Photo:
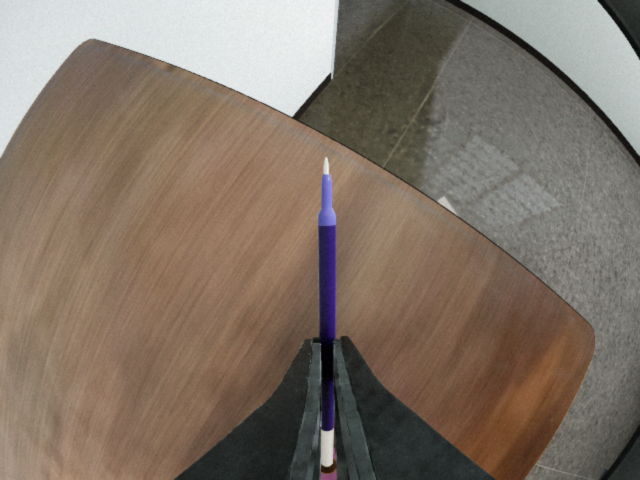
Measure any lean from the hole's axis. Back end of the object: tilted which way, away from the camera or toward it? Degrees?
Away from the camera, 8°
